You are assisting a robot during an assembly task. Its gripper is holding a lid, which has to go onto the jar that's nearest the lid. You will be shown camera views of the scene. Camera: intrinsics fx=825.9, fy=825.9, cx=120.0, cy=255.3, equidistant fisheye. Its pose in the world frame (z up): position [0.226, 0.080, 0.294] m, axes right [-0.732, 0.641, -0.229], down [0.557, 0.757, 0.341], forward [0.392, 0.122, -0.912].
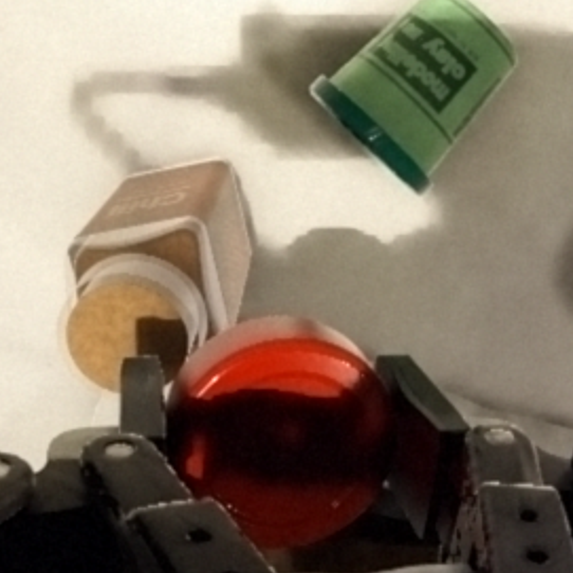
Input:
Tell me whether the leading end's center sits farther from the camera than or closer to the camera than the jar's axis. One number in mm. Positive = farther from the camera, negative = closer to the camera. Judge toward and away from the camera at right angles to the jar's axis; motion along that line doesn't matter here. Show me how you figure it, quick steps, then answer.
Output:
Leading end at [272, 420], jar at [126, 341]
Gap along the axis ≈ 45.0 mm
Pushed straight on, it lands at [284, 326]
Its miss has a component of 62.5 px closer to the camera
Scale that way ≈ 3.53 px/mm
Offset = 62.5 / 3.53 = 17.7 mm
Final answer: -17.7
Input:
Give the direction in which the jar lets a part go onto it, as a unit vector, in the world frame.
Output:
[0.00, 0.00, -1.00]
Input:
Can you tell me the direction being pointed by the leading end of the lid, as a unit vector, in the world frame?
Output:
[0.27, -0.04, -0.96]
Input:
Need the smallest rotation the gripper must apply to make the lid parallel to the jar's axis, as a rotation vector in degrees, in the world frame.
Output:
[2, 16, 0]
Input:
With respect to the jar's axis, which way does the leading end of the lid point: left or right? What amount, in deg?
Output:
Left, 11 degrees
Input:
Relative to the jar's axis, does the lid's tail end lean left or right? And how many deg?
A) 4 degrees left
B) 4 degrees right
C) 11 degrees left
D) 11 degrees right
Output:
D
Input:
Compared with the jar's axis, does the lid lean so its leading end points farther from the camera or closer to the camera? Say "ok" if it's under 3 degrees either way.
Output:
Farther
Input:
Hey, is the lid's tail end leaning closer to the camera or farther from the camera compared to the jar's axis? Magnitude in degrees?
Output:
Closer, 12 degrees
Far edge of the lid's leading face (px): [241, 515]
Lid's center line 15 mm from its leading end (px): [286, 452]
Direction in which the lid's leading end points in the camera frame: [0.00, -0.21, 0.98]
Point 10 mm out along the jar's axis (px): [117, 358]
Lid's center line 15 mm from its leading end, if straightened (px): [267, 462]
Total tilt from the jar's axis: 16 degrees
